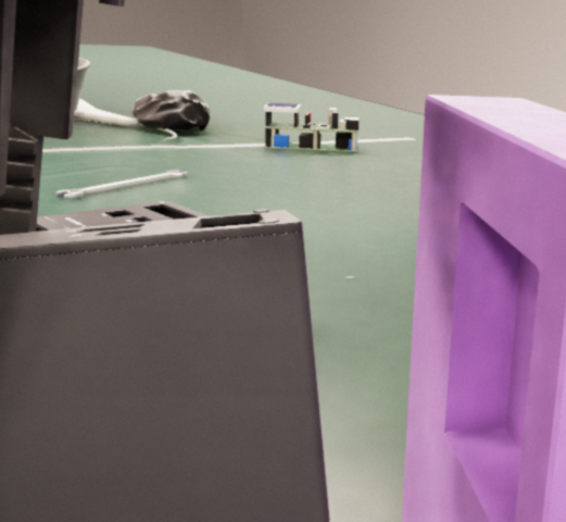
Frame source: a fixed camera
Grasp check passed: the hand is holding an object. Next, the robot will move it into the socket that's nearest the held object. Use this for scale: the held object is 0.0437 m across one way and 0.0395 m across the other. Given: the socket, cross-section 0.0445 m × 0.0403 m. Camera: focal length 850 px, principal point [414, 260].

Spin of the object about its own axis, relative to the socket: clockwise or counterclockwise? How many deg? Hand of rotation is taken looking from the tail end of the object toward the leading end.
11° counterclockwise
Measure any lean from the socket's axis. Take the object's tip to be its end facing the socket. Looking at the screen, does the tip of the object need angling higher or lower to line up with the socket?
Lower
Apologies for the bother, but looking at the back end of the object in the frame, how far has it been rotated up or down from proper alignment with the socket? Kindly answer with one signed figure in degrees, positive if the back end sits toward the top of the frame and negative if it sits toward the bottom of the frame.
-5°
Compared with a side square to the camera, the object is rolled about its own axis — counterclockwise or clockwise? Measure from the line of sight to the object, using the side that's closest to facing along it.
clockwise
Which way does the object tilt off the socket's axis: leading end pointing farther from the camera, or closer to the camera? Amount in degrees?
1° closer
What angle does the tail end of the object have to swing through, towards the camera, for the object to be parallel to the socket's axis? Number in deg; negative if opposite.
1
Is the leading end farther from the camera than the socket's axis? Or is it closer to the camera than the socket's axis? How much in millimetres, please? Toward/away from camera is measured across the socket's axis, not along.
8.4 mm farther
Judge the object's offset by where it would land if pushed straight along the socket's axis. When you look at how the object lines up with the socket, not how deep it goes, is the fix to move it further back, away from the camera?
No
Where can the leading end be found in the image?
[307, 347]
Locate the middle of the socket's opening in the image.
[483, 365]
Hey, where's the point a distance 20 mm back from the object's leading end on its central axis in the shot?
[180, 362]
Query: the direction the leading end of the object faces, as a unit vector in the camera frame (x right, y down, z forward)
[0.98, -0.10, 0.20]
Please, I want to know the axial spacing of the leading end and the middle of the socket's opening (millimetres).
27.1
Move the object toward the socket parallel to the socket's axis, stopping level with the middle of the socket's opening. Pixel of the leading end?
[468, 342]
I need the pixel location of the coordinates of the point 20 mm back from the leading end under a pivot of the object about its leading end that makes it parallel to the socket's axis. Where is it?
[179, 351]
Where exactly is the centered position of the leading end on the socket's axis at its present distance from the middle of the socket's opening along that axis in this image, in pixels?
[312, 371]
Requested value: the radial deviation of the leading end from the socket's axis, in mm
9.2
